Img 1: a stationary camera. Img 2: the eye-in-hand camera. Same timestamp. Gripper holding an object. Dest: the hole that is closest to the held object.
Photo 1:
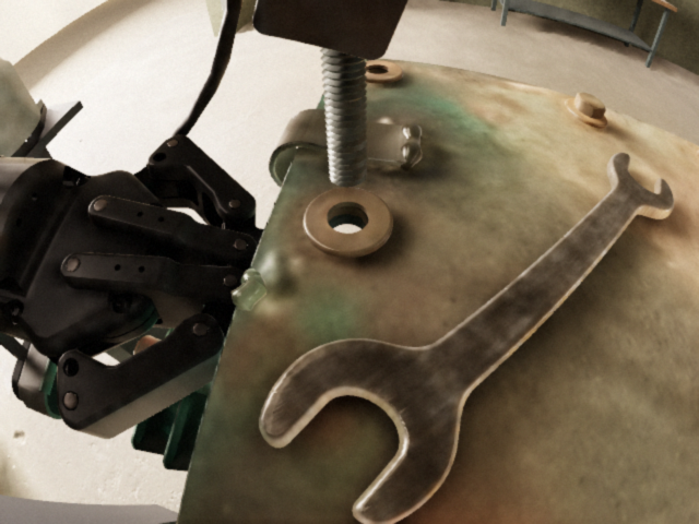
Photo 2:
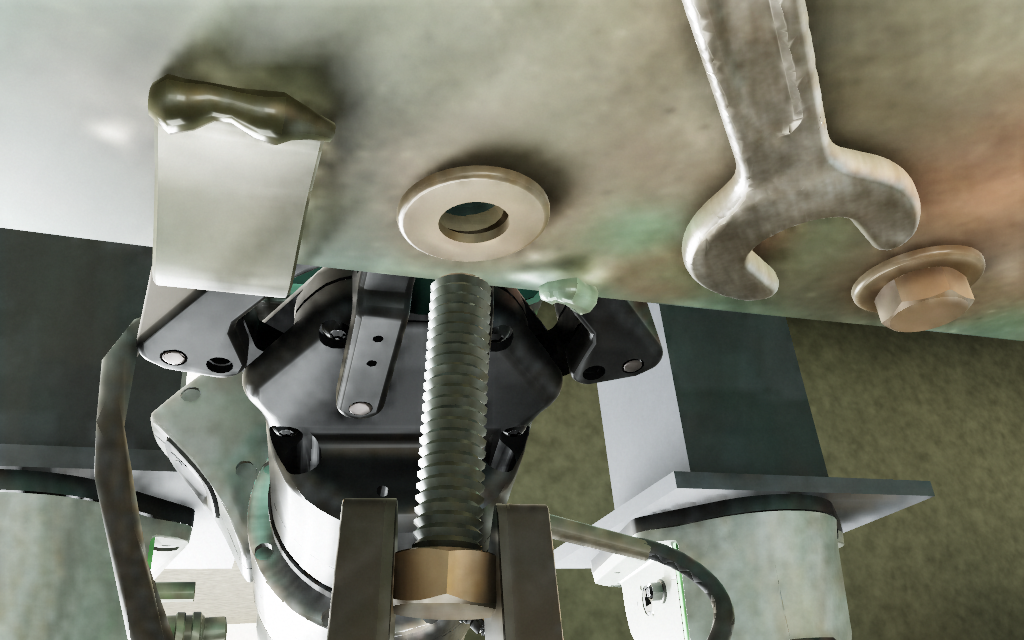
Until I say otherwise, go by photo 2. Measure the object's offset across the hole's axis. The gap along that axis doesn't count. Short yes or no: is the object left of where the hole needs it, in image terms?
Yes
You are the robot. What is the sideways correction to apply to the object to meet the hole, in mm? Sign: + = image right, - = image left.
+2.6 mm
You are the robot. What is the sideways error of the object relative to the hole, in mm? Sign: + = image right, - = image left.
-2.6 mm
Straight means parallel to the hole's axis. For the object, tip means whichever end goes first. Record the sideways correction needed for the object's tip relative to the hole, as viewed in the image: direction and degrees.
Left, 6°
